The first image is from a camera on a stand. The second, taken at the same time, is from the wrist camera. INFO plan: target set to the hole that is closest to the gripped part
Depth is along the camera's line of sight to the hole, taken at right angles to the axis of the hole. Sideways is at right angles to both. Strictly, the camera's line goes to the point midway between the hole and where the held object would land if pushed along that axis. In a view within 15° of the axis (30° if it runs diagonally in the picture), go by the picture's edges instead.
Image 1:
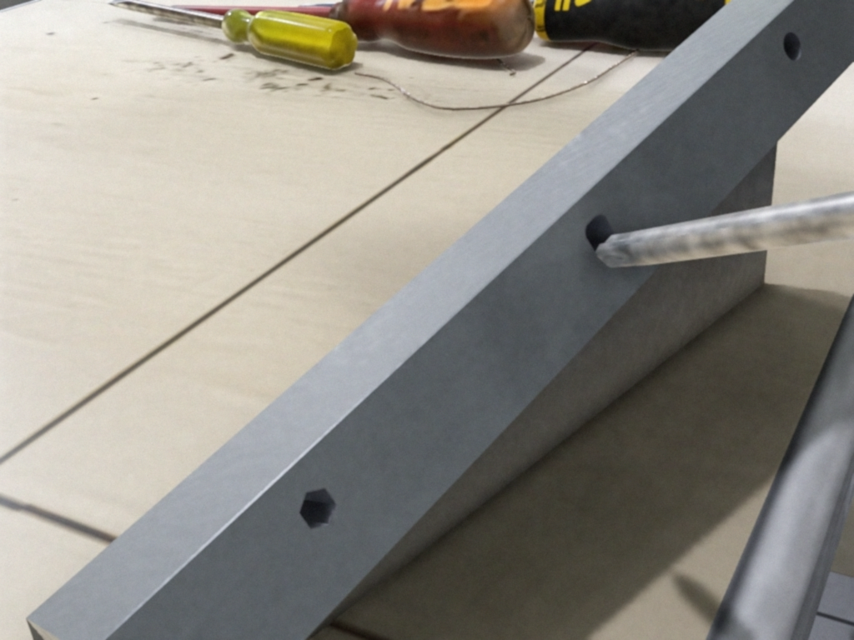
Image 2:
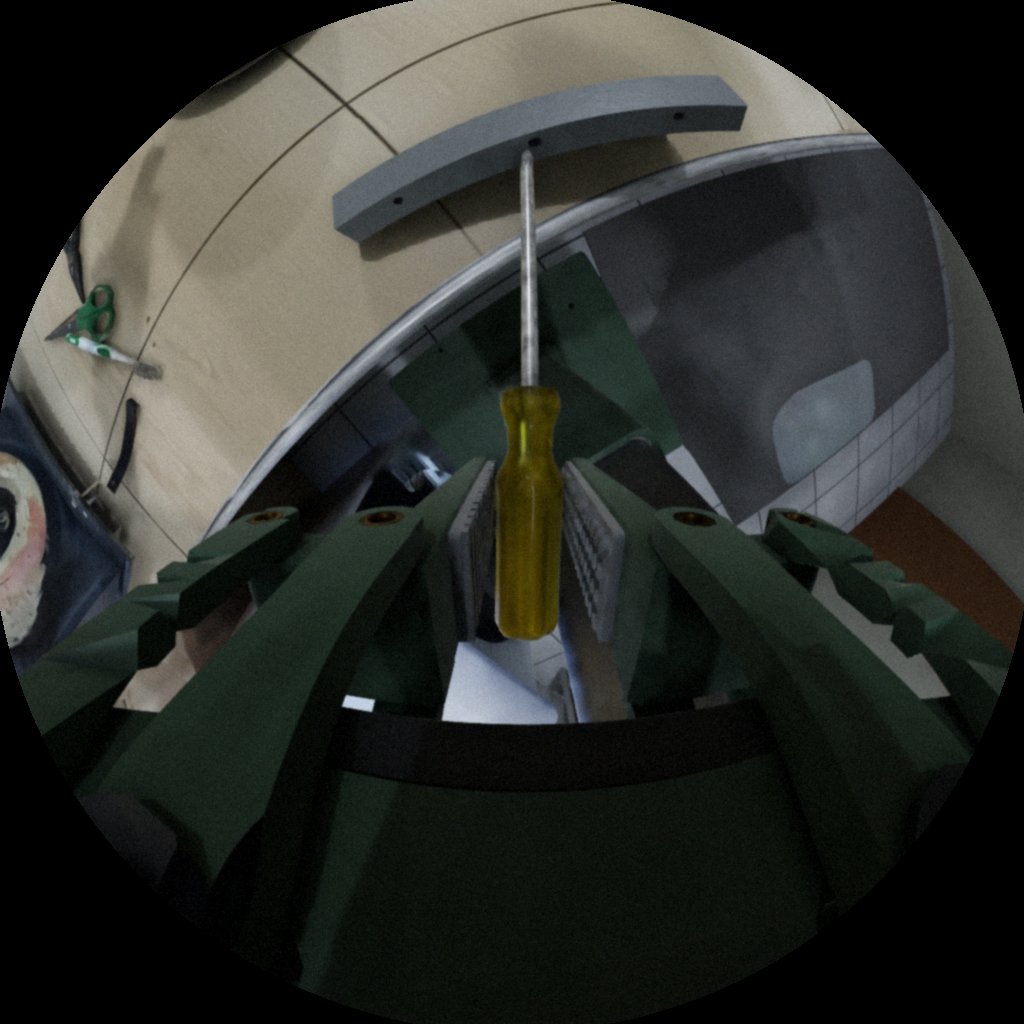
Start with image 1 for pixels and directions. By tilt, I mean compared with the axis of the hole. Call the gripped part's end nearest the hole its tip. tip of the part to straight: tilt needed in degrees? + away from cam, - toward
-15.2°
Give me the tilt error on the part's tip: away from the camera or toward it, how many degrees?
Away from the camera, 15.2°
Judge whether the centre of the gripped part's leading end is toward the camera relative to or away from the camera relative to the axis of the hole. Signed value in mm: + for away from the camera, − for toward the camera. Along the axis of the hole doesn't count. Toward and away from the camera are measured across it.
-3.9
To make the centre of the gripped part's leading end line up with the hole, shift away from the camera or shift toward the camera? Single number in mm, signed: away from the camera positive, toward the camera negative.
3.9
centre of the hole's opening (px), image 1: [600, 233]
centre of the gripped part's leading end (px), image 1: [598, 253]
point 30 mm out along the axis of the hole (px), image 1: [737, 207]
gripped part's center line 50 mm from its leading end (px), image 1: [790, 223]
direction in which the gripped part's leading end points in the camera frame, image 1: [-0.34, 0.02, 0.94]
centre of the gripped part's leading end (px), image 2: [527, 150]
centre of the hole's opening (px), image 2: [535, 142]
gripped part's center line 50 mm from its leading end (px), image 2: [528, 220]
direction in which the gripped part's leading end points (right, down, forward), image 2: [0.01, -1.00, -0.09]
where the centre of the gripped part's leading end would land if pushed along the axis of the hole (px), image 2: [525, 147]
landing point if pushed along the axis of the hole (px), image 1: [587, 255]
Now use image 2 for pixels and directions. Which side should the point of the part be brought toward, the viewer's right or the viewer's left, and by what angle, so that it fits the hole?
The viewer's left, 13.3°
